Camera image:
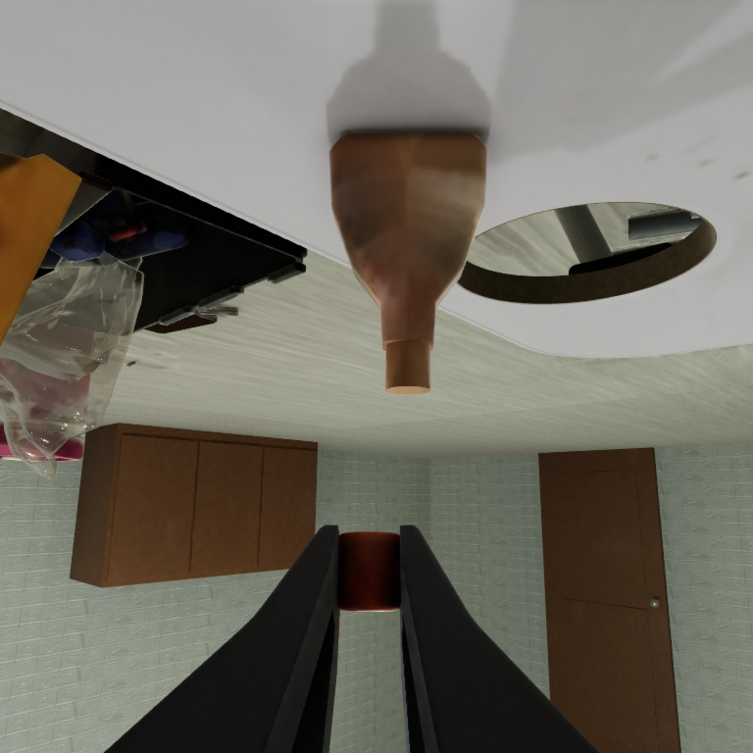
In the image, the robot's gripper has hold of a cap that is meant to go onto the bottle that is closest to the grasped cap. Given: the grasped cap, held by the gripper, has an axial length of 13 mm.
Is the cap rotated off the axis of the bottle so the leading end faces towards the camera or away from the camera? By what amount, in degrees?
9° away
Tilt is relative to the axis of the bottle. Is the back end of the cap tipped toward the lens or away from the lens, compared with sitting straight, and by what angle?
Toward the lens, 9°
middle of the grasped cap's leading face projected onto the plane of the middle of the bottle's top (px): (371, 387)
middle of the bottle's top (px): (408, 390)
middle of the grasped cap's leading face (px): (369, 534)
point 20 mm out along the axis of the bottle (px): (408, 489)
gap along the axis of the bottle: 28 mm
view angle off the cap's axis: 85°
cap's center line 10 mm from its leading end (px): (369, 590)
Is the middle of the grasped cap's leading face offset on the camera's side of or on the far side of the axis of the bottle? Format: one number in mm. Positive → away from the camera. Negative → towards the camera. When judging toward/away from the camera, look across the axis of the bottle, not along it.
-3
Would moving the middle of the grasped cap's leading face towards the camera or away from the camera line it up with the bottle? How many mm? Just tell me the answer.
3 mm away
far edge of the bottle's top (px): (407, 394)
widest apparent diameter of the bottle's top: 45 px
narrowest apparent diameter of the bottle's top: 8 px
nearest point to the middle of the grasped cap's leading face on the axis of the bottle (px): (408, 533)
